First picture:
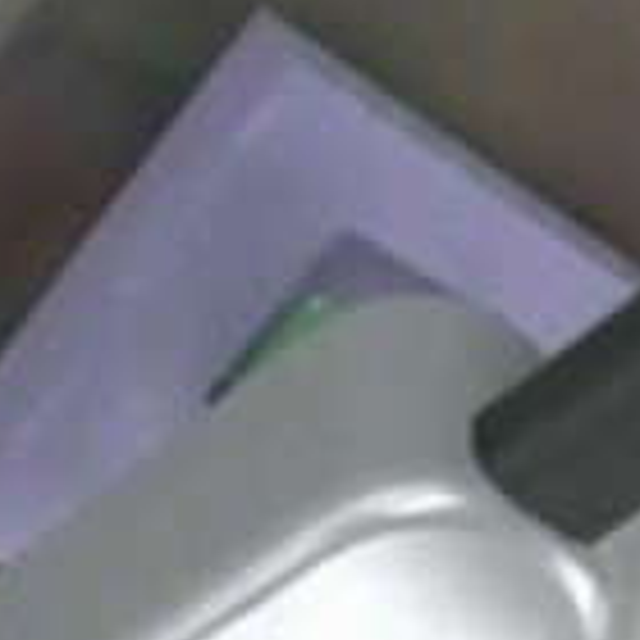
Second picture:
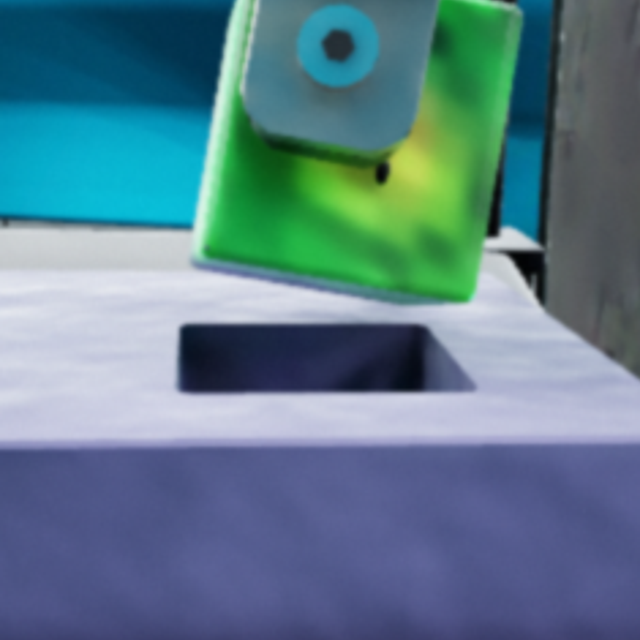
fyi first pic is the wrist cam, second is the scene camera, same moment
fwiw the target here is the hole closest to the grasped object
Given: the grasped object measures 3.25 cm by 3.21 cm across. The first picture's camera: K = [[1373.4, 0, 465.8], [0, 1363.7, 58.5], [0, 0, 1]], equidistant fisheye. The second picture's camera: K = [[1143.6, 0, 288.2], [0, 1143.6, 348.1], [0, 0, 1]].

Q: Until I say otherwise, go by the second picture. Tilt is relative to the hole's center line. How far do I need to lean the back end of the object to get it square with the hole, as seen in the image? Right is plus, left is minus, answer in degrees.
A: -8°
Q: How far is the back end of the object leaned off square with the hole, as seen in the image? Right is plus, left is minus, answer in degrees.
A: 8°
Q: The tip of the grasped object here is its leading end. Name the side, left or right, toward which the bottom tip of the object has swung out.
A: left
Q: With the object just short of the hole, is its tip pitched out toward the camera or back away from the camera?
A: Out toward the camera
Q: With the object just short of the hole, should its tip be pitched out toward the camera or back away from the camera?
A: Back away from the camera
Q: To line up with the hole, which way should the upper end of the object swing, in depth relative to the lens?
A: Toward the lens
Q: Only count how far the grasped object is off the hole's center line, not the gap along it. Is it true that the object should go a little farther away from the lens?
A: No
